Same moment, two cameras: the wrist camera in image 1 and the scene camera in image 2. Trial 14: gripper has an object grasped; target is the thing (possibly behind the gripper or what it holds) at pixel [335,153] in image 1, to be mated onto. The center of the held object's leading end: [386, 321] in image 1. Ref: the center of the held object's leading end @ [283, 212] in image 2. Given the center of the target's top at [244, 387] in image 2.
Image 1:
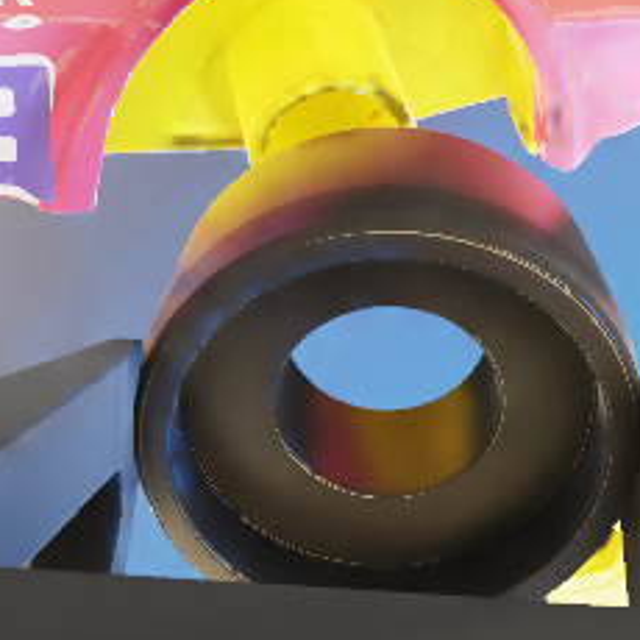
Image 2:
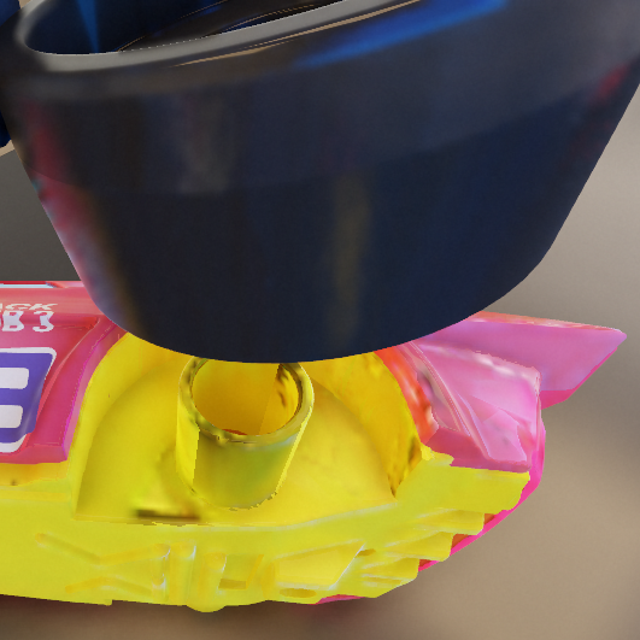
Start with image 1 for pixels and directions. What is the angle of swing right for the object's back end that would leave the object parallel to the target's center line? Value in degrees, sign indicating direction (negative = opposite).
+8
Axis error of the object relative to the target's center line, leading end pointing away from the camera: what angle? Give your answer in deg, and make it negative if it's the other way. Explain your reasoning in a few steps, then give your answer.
Leading end at [386, 321]
20 mm back along its center line: [389, 433]
If it were straight, that would be at [427, 453]
The difference has a component of 26.9 px towards the camera
At about 7.7 px/mm, that's 26.9 / 7.7 = 3.5 mm
Its back end leans asin(3.5 / 20) = 10° that way, so its leading end points away from the camera
Final answer: +10
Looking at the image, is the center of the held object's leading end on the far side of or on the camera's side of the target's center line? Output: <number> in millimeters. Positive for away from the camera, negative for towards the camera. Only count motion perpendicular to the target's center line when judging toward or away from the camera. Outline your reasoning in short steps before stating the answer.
Image 1: leading end at [386, 321], target at [335, 153]
Image 2: leading end at [283, 212], target at [244, 387]
Let g be the gap along the axis, d the offset away from image 1's camera, and s the offset to the right in image 1
s ≈ 0.1 mm
In image 1 it looks 17.9 mm out along the axis: 0.56 g + 0.83 d = 17.9
In image 2 it looks 18.6 mm out along the axis: 0.58 g - 0.7 d + 0.41 s = 18.6
Solving: g = 32.0 mm, d = 0.0 mm
Final answer: 0.0
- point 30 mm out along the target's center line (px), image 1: [382, 310]
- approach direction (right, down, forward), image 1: [-0.19, -0.62, 0.76]
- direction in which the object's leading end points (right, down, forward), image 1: [-0.01, -0.51, 0.86]
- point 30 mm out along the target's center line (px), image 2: [279, 227]
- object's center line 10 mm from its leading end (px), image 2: [280, 114]
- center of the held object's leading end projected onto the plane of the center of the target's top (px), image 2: [245, 387]
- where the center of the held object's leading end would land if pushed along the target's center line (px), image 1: [335, 153]
